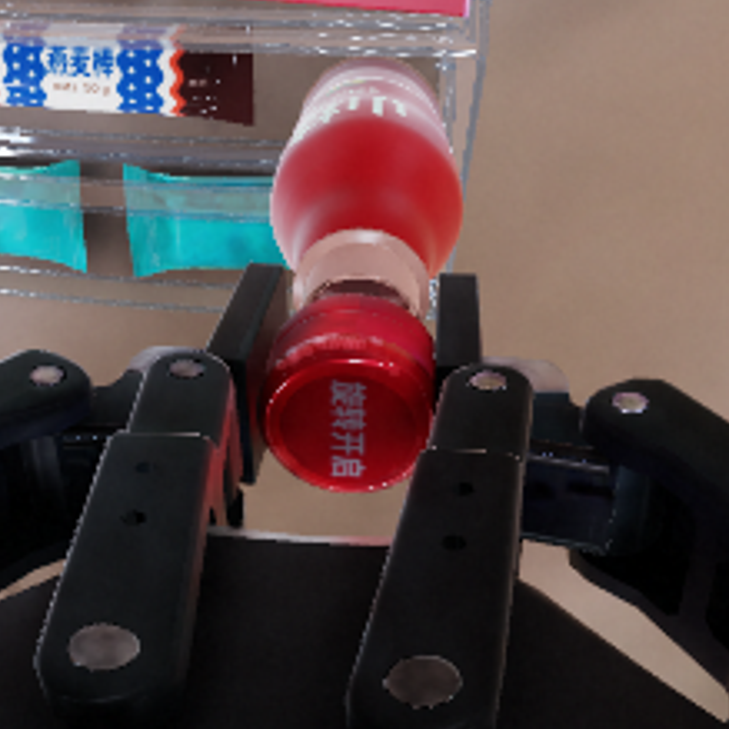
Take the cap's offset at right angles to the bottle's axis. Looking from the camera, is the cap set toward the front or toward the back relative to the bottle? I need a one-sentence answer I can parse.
It is set toward the front.

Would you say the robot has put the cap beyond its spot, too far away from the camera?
No

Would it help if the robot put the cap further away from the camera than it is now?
Yes
